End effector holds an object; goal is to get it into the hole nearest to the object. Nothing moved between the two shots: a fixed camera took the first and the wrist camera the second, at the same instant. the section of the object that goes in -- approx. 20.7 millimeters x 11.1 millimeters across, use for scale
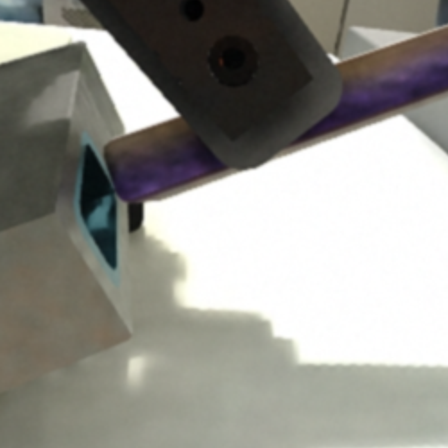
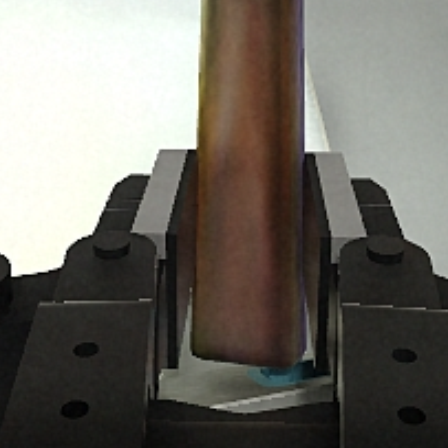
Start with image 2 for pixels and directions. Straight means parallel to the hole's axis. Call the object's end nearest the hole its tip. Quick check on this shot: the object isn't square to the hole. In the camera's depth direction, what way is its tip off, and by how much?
Away from the camera, 2°

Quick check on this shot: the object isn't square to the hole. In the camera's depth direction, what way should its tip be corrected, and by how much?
Toward the camera, 2°

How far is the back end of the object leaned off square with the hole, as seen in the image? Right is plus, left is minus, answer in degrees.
6°

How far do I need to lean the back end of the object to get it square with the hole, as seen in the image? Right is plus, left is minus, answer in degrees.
-6°

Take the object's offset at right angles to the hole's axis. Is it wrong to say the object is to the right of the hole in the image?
Yes

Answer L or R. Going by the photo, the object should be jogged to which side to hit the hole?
R
